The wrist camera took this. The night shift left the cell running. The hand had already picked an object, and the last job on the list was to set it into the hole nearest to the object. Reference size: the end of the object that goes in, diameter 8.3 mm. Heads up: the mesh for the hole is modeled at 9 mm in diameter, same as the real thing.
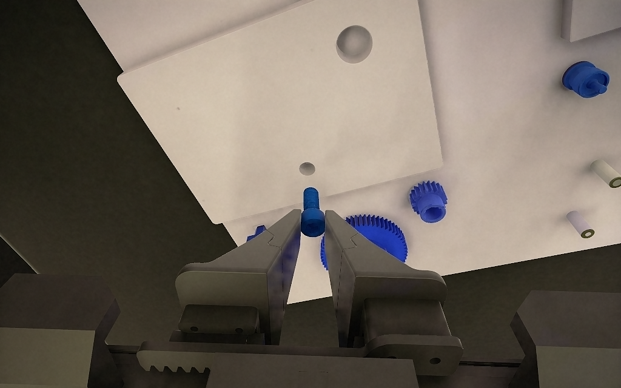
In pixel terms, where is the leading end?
(310, 193)
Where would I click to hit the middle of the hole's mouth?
(307, 169)
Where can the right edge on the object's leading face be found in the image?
(318, 193)
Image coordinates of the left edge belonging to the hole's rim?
(299, 168)
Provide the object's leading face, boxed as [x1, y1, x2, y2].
[303, 187, 318, 198]
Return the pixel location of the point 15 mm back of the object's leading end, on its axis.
(311, 210)
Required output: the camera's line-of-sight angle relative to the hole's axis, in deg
34
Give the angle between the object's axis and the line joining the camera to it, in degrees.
37
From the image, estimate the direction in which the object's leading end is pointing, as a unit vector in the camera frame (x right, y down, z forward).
[-0.03, -0.61, 0.79]
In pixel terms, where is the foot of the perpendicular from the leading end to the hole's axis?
(305, 190)
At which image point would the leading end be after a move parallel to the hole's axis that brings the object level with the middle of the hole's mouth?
(312, 171)
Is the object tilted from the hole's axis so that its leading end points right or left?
Left
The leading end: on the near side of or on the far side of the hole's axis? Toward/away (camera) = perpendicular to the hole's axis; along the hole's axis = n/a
Far side
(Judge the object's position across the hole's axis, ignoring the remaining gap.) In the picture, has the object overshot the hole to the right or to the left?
It has overshot to the right.
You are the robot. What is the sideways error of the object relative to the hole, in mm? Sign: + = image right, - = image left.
+3.2 mm
